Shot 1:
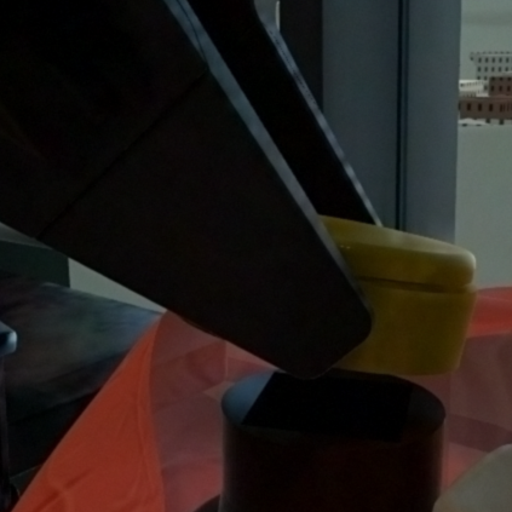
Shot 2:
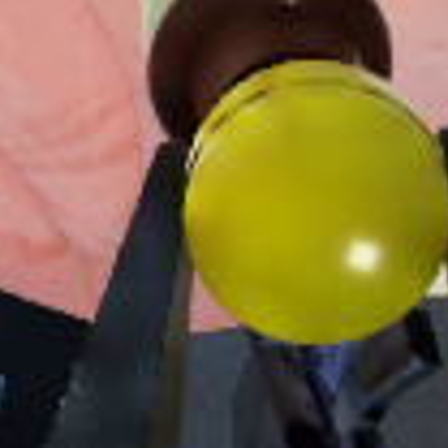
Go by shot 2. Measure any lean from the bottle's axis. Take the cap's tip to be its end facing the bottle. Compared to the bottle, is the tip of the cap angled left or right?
Right.

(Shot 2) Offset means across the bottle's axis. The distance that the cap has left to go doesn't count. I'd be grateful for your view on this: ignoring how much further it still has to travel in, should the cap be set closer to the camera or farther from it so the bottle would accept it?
closer

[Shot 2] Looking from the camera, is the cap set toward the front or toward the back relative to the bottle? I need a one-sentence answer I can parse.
It is set toward the back.

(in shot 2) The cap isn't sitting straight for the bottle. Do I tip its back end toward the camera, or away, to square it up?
Away
